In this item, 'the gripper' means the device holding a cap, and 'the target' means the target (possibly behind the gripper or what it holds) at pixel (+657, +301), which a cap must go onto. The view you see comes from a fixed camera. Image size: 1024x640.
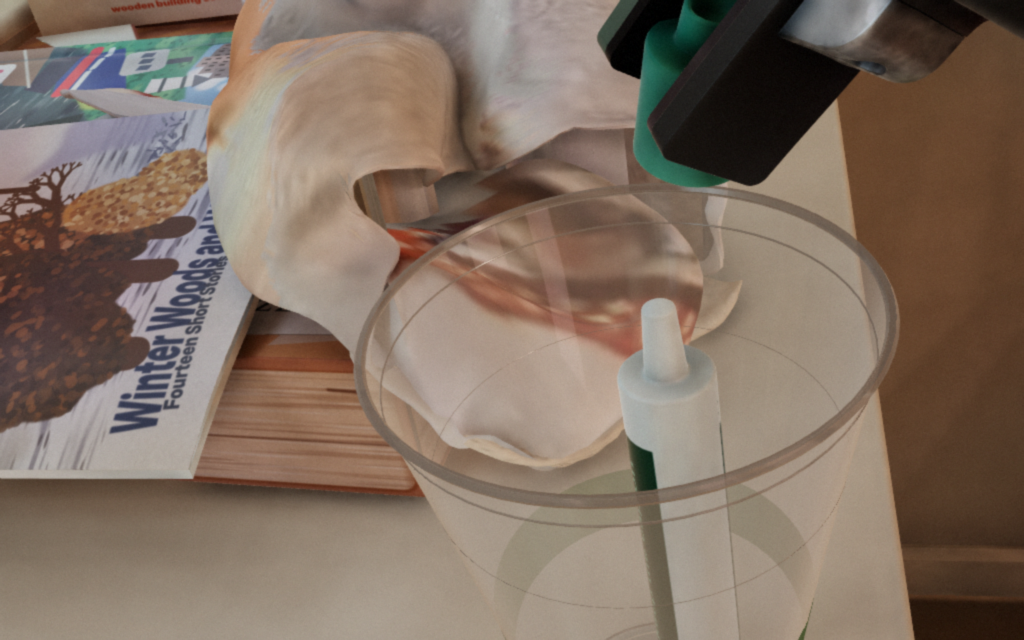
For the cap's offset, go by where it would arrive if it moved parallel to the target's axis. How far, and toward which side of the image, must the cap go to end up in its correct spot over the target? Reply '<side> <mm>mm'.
left 7.4mm

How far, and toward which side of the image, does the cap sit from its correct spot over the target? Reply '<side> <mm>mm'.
right 7.4mm

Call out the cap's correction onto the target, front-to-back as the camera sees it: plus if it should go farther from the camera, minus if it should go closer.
-4.7 mm

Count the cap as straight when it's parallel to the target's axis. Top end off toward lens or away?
toward

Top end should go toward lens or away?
away

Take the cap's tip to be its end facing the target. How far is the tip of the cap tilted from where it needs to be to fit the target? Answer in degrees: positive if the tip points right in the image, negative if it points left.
-12.4°

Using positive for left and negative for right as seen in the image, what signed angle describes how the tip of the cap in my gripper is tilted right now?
12.4°
